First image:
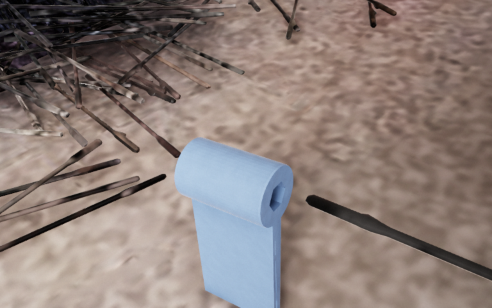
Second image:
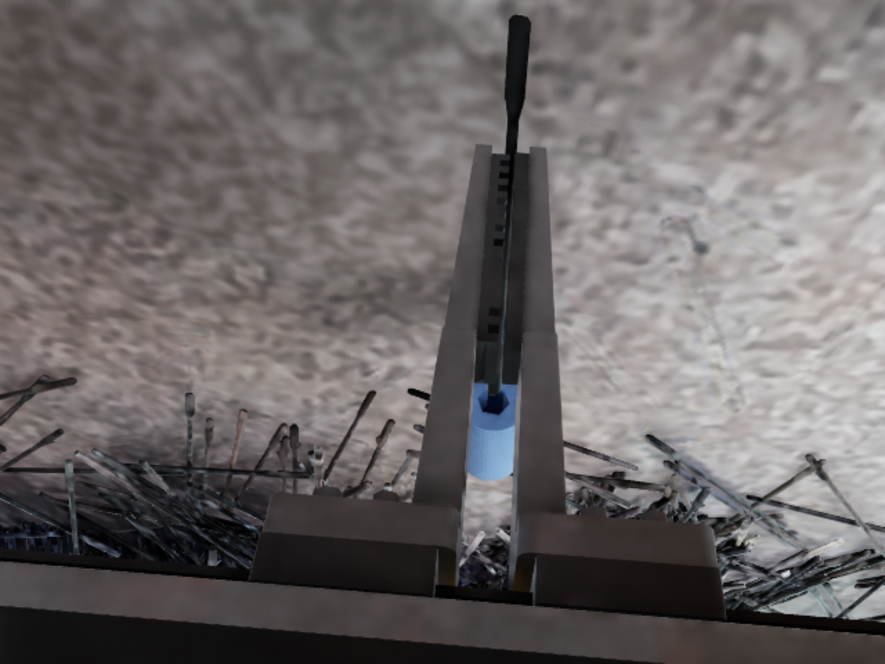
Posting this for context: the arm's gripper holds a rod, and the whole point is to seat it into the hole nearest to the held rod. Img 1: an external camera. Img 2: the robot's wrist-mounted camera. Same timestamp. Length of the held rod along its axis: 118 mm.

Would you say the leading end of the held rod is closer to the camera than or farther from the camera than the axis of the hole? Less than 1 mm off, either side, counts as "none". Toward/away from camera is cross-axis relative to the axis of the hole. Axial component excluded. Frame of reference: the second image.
closer

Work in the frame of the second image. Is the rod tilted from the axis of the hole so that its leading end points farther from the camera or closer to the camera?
closer

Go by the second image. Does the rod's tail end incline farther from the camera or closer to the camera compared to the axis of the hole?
farther

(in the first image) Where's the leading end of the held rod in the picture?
(307, 198)

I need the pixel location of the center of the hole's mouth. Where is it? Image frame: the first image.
(277, 196)

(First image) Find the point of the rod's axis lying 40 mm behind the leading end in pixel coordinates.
(444, 255)

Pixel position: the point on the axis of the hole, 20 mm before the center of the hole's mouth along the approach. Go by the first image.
(337, 218)

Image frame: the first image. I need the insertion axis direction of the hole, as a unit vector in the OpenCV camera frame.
[-0.84, -0.27, 0.48]

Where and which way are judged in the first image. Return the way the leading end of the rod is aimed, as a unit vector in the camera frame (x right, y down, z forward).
[-0.84, -0.34, 0.42]

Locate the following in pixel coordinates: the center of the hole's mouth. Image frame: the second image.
(493, 401)

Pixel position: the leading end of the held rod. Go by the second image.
(493, 393)

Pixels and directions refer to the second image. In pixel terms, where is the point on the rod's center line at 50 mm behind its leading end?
(502, 271)

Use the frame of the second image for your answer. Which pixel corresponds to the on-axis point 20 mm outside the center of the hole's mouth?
(496, 364)

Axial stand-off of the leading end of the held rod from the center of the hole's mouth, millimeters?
10.3 mm

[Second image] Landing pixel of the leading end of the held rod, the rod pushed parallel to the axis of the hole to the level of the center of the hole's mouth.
(491, 411)

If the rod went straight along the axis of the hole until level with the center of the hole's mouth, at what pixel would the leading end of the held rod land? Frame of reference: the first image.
(277, 187)

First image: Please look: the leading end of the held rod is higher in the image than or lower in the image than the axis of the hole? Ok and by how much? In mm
higher, 2.5 mm

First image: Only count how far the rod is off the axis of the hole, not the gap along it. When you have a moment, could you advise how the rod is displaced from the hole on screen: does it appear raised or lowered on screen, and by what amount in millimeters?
Raised, 2.5 mm

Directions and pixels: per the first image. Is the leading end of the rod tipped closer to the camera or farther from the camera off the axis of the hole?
closer

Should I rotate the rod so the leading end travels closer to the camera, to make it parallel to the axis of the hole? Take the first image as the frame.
no

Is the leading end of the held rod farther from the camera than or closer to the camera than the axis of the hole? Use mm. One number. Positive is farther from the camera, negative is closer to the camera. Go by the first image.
-2.5

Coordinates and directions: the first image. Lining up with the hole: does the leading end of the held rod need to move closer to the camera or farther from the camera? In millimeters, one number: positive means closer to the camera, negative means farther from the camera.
-2.5

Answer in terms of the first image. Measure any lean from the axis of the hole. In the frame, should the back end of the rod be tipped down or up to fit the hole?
up

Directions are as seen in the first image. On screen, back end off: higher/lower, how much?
Lower, 3°
